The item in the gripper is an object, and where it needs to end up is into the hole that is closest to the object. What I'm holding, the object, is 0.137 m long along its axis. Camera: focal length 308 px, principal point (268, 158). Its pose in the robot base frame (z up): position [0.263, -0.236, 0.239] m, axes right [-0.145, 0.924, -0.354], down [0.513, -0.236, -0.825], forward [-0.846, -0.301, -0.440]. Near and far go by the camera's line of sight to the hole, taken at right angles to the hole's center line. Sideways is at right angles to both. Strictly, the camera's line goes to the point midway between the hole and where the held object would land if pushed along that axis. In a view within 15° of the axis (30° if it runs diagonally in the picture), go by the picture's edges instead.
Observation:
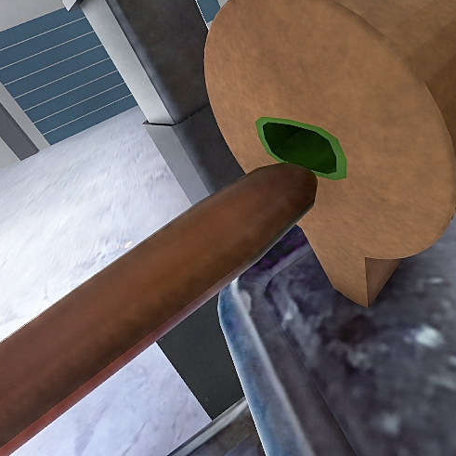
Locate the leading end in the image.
(301, 171)
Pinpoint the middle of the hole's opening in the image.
(296, 147)
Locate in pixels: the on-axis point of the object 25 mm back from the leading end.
(211, 239)
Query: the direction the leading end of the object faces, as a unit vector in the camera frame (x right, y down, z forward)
[0.72, -0.47, 0.51]
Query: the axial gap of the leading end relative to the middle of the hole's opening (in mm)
9.5
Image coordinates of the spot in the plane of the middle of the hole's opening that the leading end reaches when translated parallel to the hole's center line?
(326, 149)
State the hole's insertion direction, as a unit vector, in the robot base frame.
[-0.78, 0.62, 0.00]
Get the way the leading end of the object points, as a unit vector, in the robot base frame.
[-0.78, 0.62, -0.09]
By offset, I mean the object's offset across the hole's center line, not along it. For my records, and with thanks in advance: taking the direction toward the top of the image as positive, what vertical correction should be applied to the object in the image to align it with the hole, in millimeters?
+5.4 mm
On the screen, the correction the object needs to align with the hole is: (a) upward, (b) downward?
(a) upward
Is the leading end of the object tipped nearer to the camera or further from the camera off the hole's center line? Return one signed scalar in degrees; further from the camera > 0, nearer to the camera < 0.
2.9
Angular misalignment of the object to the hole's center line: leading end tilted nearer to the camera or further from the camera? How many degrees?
2.9 degrees further
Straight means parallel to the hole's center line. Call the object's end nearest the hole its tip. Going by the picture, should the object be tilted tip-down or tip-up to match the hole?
tip-up
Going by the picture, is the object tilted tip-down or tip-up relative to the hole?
tip-down
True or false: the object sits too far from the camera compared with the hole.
False
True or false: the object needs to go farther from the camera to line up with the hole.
True
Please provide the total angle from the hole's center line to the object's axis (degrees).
5.1
